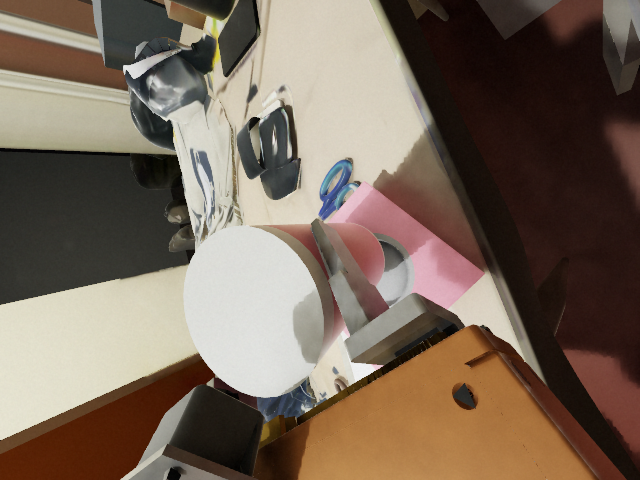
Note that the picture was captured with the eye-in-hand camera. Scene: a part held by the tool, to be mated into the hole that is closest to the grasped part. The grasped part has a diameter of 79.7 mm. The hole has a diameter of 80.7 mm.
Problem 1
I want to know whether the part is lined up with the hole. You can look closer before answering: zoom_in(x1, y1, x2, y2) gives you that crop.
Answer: zoom_in(230, 110, 460, 340)
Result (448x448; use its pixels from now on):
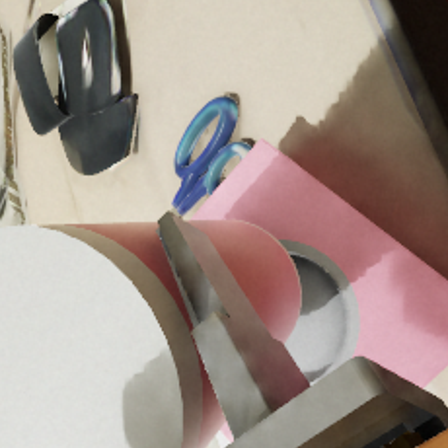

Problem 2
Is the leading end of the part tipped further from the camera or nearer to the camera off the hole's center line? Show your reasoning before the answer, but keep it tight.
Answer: Leading end at [226, 292]
50 mm back along its center line: [193, 309]
If it were straight, that would be at [190, 281]
The difference has a component of 9.1 px nearer to the camera
At about 2.04 px/mm, that's 9.1 / 2.04 = 4.5 mm
Its rear end leans asin(4.5 / 50) = 5° that way, so its leading end points further from the camera
Final answer: Further

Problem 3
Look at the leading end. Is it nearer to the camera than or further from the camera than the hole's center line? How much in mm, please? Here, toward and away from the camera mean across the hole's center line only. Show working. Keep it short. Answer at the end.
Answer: Leading end at [226, 292], hole at [273, 318]
Gap along the axis ≈ 31.2 mm
Pushed straight in, it lands at [243, 298]
Its miss has a component of 34.4 px further from the camera
Scale that way ≈ 1.66 px/mm
Offset = 34.4 / 1.66 = 20.7 mm
Final answer: 20.7 mm further

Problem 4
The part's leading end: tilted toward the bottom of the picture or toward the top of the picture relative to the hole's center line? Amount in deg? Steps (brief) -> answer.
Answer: Leading end at [226, 292]
50 mm back along its center line: [193, 309]
If it were straight, that would be at [190, 281]
The difference has a component of 26.2 px toward the bottom of the picture
At about 2.23 px/mm, that's 26.2 / 2.23 = 11.7 mm
Its rear end leans asin(11.7 / 50) = 14° that way, so its leading end points toward the top of the picture
Final answer: 14° up
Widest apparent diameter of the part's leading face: 148 px
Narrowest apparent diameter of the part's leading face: 138 px
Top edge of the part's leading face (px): [241, 220]
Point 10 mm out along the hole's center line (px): [269, 317]
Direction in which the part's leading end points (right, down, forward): [0.39, -0.07, 0.92]
